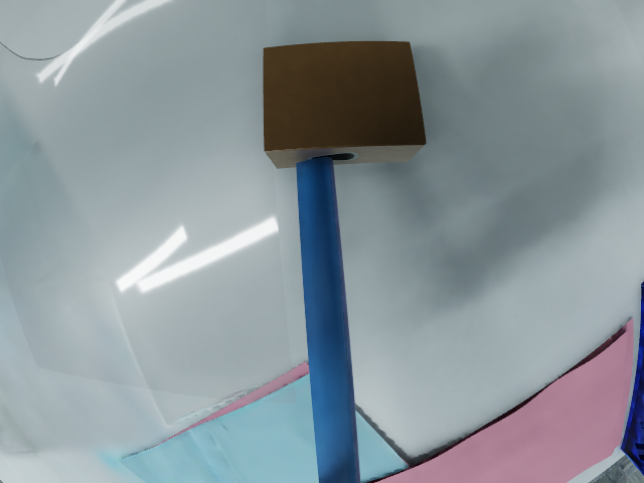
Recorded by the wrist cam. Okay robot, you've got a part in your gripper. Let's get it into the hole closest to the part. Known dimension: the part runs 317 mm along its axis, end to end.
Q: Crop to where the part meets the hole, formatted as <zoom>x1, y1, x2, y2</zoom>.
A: <zoom>240, 120, 380, 260</zoom>
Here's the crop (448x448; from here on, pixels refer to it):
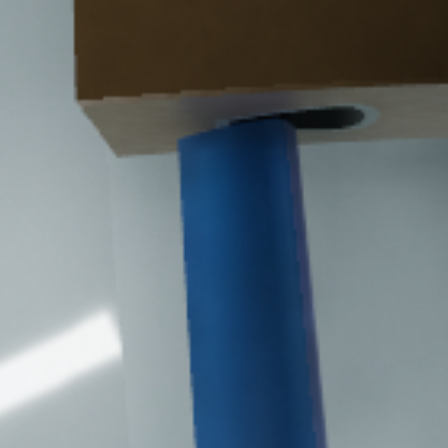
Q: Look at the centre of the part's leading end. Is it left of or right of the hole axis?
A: Left
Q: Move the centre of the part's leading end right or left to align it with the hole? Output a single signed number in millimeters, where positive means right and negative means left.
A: 7
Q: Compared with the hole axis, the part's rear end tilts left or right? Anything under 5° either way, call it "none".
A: none
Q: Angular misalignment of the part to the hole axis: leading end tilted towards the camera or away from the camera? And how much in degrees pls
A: 15° away
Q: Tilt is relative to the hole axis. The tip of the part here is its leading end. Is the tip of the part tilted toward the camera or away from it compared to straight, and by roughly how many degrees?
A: Away from the camera, 15°
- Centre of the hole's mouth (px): (297, 120)
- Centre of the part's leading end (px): (237, 139)
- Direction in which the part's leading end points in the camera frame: [-0.08, -0.96, 0.27]
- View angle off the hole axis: 75°
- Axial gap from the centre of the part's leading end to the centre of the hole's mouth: 2 mm
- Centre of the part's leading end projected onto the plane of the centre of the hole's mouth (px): (236, 122)
